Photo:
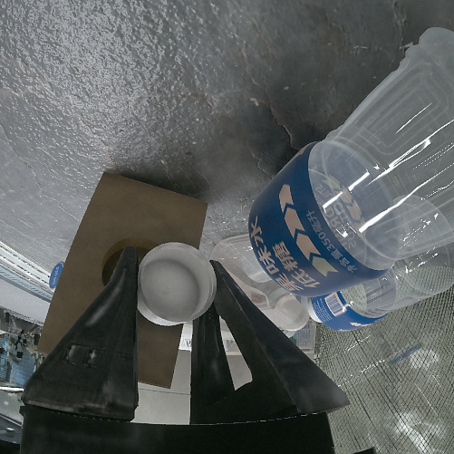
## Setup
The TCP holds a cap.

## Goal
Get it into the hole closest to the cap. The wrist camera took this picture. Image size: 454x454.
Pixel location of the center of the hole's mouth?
[137, 270]
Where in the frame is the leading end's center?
[166, 291]
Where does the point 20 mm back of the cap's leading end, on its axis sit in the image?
[178, 281]
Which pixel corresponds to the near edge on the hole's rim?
[122, 303]
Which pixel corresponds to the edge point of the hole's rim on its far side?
[151, 240]
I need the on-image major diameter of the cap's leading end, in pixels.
68 px
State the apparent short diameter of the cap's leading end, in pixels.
65 px
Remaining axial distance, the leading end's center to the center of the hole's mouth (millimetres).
14.4 mm
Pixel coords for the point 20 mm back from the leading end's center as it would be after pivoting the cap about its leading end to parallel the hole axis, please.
[176, 278]
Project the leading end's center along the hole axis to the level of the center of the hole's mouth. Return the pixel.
[161, 299]
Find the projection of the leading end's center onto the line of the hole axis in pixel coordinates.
[140, 260]
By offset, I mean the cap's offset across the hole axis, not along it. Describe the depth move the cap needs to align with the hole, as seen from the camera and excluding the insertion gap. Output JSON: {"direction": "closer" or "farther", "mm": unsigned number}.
{"direction": "farther", "mm": 8.3}
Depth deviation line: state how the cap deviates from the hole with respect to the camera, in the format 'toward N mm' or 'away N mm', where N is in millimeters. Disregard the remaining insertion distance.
toward 8.3 mm
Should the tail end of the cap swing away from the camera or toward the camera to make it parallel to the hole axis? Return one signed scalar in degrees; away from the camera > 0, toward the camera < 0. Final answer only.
+1.9
